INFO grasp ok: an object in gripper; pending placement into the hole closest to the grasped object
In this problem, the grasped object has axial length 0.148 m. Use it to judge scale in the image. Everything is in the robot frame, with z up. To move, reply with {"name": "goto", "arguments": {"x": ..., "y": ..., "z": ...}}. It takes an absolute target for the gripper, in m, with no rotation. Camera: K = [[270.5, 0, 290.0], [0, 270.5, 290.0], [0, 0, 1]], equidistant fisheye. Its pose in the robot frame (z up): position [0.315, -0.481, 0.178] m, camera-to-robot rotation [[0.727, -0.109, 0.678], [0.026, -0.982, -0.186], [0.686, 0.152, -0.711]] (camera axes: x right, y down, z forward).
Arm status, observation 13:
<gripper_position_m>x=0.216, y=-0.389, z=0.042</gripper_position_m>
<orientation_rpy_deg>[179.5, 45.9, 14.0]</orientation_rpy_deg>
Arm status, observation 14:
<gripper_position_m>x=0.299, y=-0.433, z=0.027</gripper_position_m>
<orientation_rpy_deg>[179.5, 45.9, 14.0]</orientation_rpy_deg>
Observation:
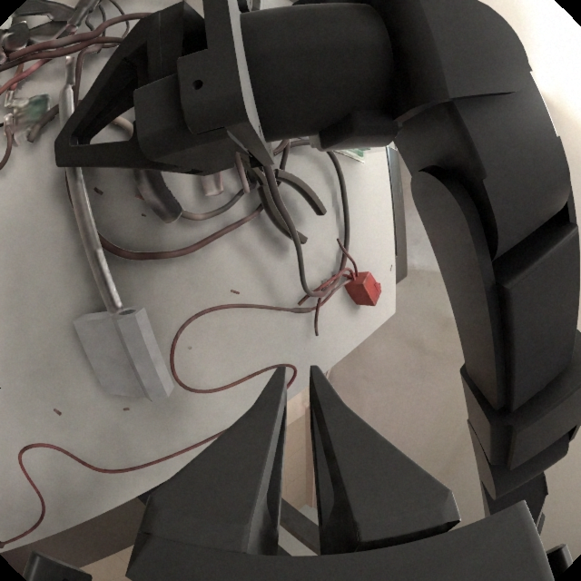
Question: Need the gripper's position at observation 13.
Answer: x=0.216, y=-0.389, z=0.042

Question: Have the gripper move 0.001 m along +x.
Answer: {"name": "goto", "arguments": {"x": 0.300, "y": -0.433, "z": 0.027}}
